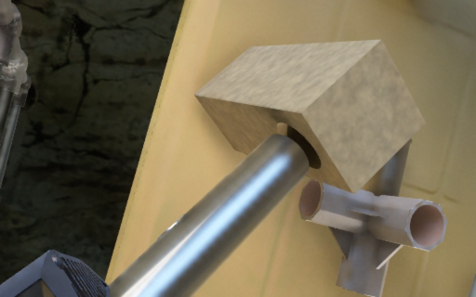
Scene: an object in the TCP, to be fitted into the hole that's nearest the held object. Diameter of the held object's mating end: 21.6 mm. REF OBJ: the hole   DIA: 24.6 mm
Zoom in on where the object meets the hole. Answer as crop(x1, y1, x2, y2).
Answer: crop(180, 47, 430, 297)
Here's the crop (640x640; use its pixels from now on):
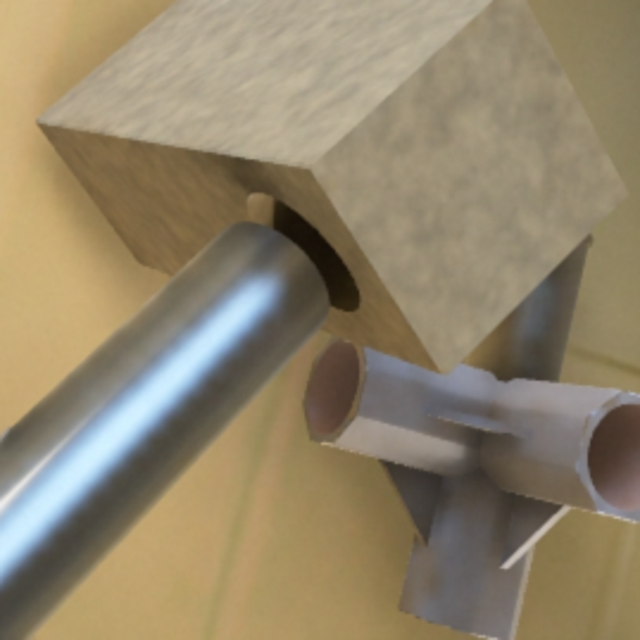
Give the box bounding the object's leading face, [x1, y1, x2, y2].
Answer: [217, 220, 330, 332]
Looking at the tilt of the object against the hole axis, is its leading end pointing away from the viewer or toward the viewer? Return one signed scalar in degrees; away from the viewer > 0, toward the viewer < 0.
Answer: 18.6
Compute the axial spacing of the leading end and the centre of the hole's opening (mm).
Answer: 6.3 mm
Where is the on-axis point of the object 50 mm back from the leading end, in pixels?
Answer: [62, 488]
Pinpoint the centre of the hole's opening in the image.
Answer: [302, 253]
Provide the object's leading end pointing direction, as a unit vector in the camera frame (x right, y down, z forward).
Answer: [0.63, -0.57, 0.53]
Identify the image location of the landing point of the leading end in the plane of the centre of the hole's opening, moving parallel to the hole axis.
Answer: [300, 251]
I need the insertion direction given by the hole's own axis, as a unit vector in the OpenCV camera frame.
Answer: [0.72, -0.65, 0.23]
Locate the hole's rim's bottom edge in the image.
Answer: [356, 310]
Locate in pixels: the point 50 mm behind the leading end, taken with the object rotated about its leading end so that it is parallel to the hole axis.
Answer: [35, 498]
